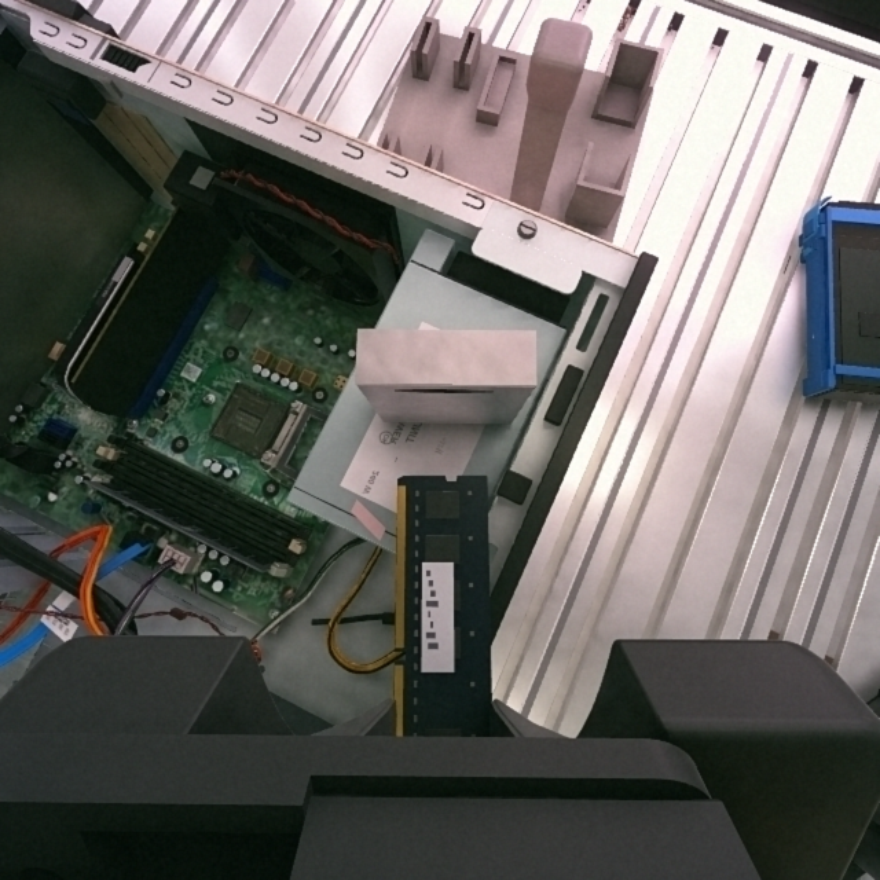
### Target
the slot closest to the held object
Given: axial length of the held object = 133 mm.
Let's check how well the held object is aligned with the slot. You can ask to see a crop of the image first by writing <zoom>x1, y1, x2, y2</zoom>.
<zoom>220, 340, 700, 820</zoom>
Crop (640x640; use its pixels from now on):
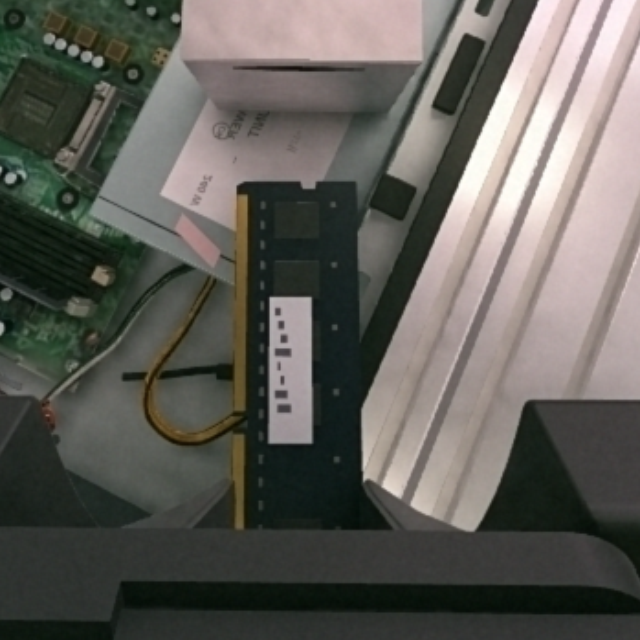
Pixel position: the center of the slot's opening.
[298, 68]
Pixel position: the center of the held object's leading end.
[296, 181]
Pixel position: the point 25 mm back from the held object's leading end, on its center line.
[296, 283]
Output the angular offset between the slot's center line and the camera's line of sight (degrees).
75 degrees
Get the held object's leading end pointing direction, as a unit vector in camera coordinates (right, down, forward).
[0.00, -0.98, 0.20]
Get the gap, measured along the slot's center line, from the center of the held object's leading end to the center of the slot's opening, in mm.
25.3 mm
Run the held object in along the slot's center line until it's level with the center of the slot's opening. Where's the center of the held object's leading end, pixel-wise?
[298, 83]
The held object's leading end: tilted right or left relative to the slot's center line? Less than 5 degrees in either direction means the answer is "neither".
neither
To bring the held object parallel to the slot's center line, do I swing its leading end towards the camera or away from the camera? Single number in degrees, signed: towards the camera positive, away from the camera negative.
+3
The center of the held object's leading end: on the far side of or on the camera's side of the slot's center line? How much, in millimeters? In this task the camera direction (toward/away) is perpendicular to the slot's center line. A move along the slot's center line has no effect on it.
far side, 14.8 mm
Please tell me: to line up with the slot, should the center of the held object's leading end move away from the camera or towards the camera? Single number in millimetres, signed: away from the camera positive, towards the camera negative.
-14.8
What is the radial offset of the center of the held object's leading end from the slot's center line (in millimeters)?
14.8 mm
